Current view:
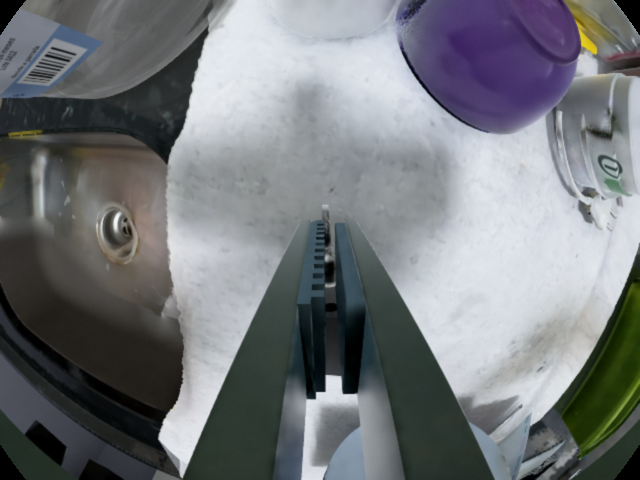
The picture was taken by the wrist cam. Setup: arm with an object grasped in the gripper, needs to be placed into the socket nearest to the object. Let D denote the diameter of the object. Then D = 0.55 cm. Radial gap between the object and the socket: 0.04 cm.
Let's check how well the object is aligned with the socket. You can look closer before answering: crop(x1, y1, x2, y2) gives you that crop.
crop(240, 150, 430, 340)
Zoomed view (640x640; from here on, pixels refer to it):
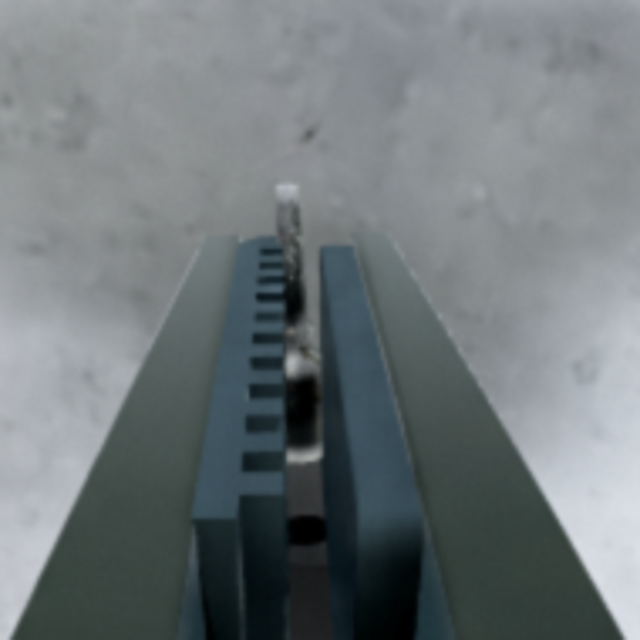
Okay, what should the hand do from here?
Swing the object's back end 3 deg further from the camera, pivoting on its leading end. Shift the object 1.9 mm further from the camera. Then push it straight in.
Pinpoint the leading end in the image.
(299,456)
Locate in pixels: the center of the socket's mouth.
(305,530)
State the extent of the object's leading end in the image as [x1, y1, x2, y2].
[271, 443, 328, 470]
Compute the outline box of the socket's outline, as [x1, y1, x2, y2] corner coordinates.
[274, 515, 336, 545]
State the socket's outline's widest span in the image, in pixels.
62 px
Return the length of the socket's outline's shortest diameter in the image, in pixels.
31 px
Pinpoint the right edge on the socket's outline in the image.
(336,528)
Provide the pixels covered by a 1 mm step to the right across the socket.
9.6
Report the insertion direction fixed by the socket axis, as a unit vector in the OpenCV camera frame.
[0.06, 0.96, 0.26]
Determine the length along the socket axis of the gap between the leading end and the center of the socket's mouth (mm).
9.5 mm
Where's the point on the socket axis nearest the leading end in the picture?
(301,448)
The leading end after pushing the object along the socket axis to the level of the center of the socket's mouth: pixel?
(304,539)
